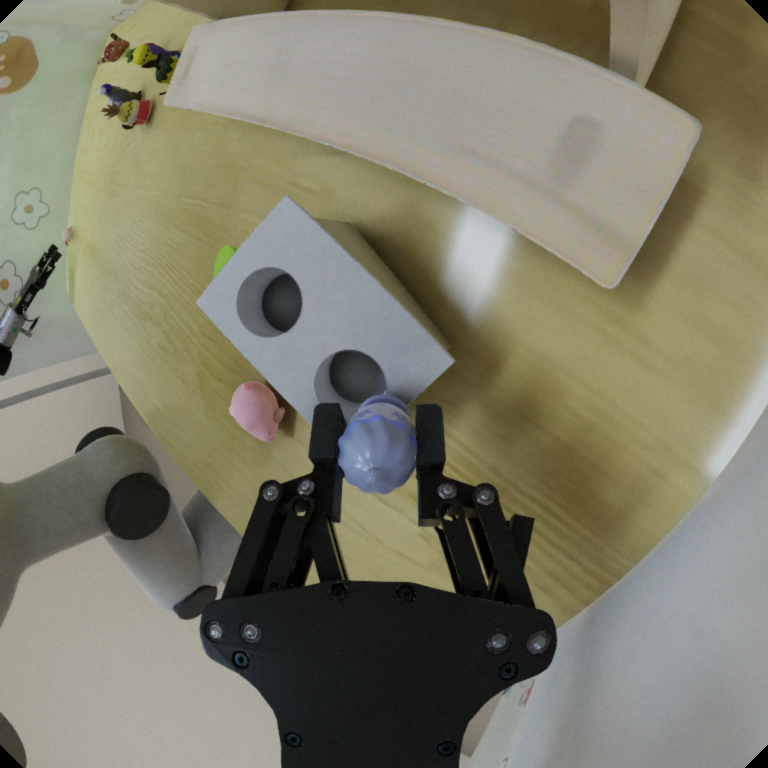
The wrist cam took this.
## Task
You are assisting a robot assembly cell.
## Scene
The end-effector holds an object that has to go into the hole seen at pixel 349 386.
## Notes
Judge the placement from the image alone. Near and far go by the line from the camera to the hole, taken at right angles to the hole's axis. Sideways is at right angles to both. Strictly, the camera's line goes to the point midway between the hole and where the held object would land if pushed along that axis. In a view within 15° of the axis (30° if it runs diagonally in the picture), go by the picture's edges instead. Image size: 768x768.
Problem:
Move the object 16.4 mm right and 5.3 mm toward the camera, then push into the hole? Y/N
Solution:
No. That move goes the wrong way. Tilt the object's back end 3.3° toward the camera, pivoting on its leading end. Move the object 16.4 mm left and 5.3 mm toward the camera. Then guide it straight in.
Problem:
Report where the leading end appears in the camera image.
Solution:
(383, 420)
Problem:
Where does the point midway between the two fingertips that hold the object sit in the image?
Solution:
(379, 425)
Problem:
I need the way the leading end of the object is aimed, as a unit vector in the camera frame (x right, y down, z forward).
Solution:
[0.07, -0.27, 0.96]
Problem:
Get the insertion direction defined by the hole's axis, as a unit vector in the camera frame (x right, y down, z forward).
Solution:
[0.07, -0.21, 0.98]
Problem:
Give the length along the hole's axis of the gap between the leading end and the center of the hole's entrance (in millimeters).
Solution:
2.9
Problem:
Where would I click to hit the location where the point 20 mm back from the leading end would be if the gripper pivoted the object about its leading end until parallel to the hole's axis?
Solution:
(379, 440)
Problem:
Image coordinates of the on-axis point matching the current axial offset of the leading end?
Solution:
(348, 387)
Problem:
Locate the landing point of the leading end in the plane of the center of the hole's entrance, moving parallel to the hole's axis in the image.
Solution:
(384, 418)
